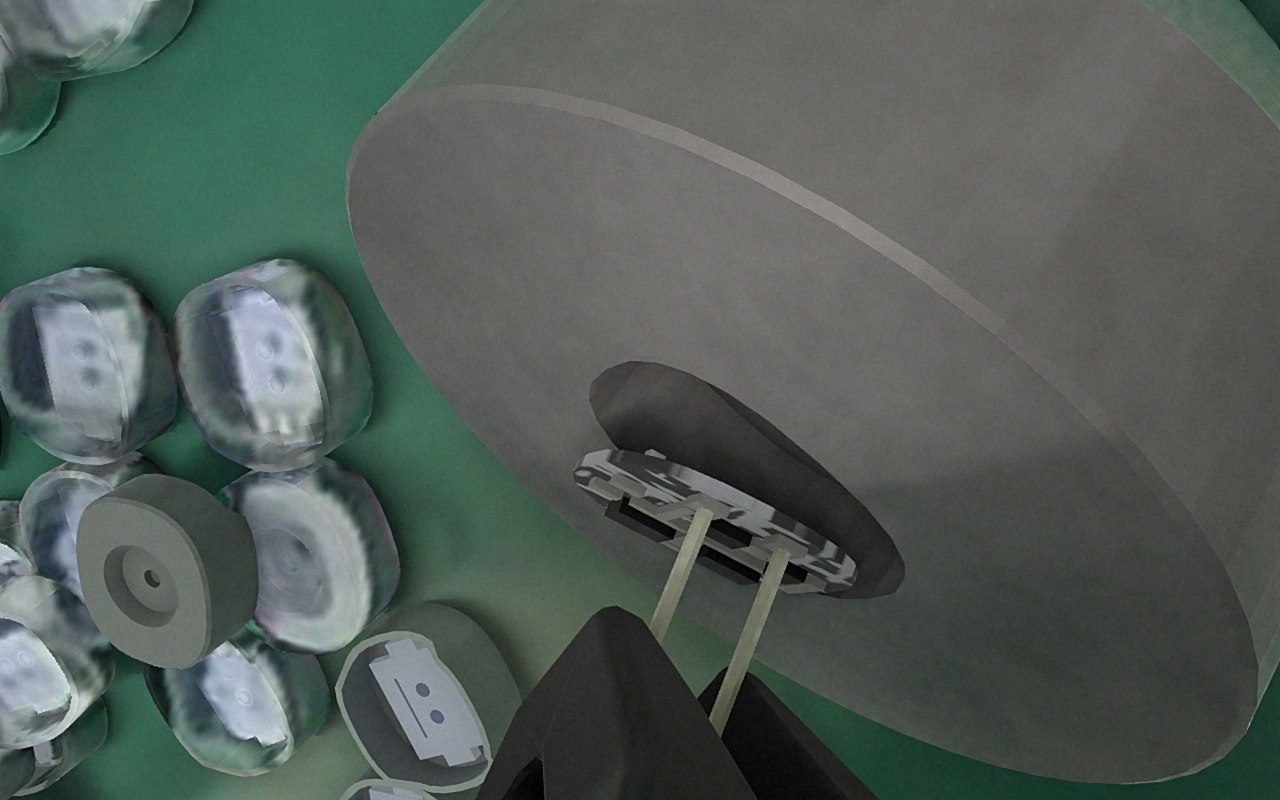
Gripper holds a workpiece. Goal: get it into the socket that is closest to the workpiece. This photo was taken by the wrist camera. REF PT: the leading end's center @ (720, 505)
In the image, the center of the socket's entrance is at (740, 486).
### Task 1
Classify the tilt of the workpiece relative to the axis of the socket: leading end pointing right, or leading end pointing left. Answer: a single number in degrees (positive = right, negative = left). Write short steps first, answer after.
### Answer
Leading end at (720, 505)
10 mm back along its center line: (678, 609)
If it were straight, that would be at (657, 595)
The difference has a component of 25.3 px right
At about 11.78 px/mm, that's 25.3 / 11.78 = 2.1 mm
Its tail end leans asin(2.1 / 10) = 12° that way, so its leading end points left
Answer: -12
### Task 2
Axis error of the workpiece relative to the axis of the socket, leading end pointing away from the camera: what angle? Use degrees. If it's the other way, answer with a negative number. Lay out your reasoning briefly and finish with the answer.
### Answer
If it were straight, the workpiece would be seen about 69° from end-on
It's seen about 75° from end-on
Its tail end leans 75 - 69 = 6° away from the camera, so its leading end points toward the camera
Answer: -6
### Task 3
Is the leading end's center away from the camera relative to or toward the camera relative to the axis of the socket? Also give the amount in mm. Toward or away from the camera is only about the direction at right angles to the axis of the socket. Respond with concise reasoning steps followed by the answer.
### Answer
Leading end at (720, 505), socket at (740, 486)
Gap along the axis ≈ 1.8 mm
Pushed straight in, it lands at (731, 489)
Its miss has a component of 7.4 px away from the camera
Scale that way ≈ 4.19 px/mm
Offset = 7.4 / 4.19 = 1.8 mm
Answer: away, 1.8 mm
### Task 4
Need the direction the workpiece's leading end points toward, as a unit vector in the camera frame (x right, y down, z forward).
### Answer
[0.38, -0.87, 0.31]
